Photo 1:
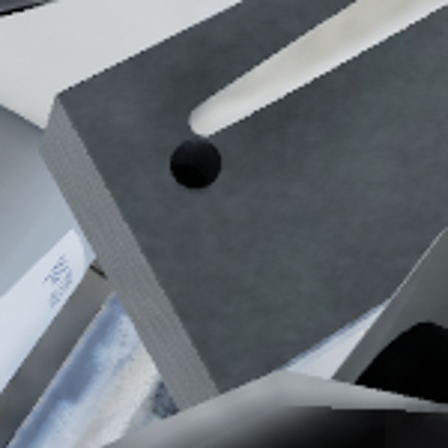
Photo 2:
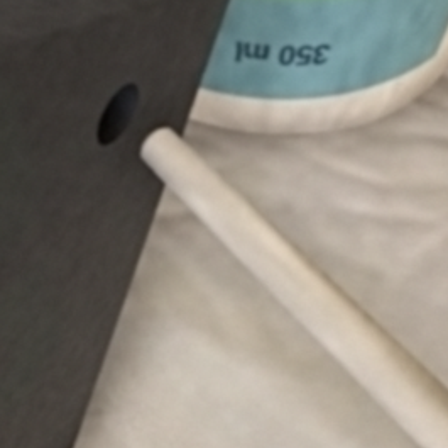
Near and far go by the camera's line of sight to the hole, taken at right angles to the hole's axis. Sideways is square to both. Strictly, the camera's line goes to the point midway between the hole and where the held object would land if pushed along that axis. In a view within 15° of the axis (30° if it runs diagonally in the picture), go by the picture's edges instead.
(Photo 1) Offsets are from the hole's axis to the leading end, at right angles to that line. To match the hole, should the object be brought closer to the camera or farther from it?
Closer
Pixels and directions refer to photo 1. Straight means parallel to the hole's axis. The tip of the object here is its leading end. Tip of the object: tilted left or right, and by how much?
Left by 13°
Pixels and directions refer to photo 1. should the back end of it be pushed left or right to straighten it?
left
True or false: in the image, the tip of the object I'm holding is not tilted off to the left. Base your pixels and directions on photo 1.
False
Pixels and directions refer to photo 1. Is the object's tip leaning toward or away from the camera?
It's leaning toward the camera.
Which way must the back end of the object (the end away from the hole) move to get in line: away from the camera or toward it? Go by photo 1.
Toward it
